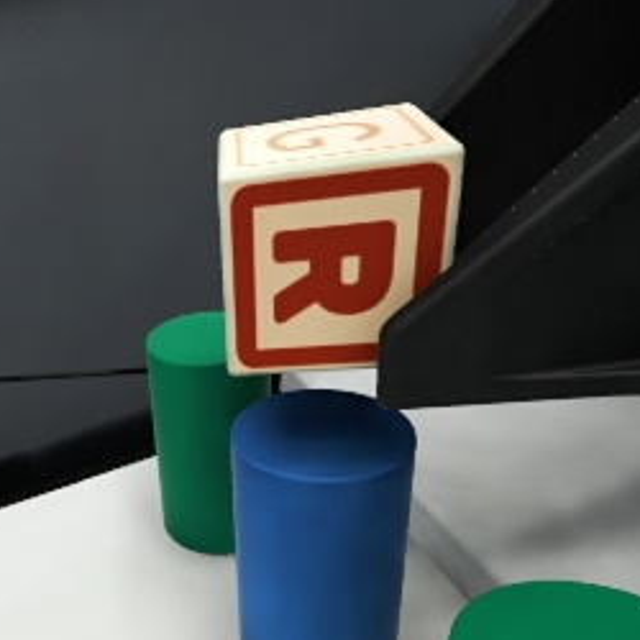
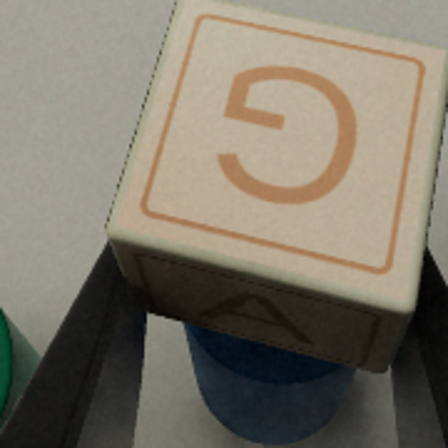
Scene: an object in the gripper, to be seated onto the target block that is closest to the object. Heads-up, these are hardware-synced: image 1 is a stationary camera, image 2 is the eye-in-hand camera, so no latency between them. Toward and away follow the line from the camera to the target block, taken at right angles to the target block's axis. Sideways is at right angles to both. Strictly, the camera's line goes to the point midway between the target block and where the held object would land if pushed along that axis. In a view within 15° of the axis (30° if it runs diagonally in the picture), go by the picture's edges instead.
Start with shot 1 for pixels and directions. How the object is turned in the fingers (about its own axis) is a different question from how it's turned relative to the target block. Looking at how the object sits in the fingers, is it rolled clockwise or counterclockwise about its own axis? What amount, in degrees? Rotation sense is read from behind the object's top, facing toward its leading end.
Clockwise, 12°

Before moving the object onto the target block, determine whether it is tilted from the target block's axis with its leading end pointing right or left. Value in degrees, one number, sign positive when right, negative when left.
1

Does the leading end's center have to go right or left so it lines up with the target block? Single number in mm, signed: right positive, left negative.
0
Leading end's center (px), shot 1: [320, 329]
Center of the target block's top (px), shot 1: [319, 429]
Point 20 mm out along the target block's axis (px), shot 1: [322, 318]
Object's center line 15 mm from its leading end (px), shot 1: [321, 235]
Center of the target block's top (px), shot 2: [279, 271]
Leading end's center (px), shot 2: [282, 228]
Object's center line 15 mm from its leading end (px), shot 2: [288, 186]
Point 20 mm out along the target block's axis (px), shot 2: [283, 226]
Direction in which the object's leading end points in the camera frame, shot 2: [0.03, 0.53, 0.85]
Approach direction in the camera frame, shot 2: [0.04, 0.52, 0.85]
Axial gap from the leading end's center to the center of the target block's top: 18 mm
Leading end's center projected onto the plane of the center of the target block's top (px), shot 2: [279, 269]
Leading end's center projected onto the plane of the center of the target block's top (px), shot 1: [318, 429]
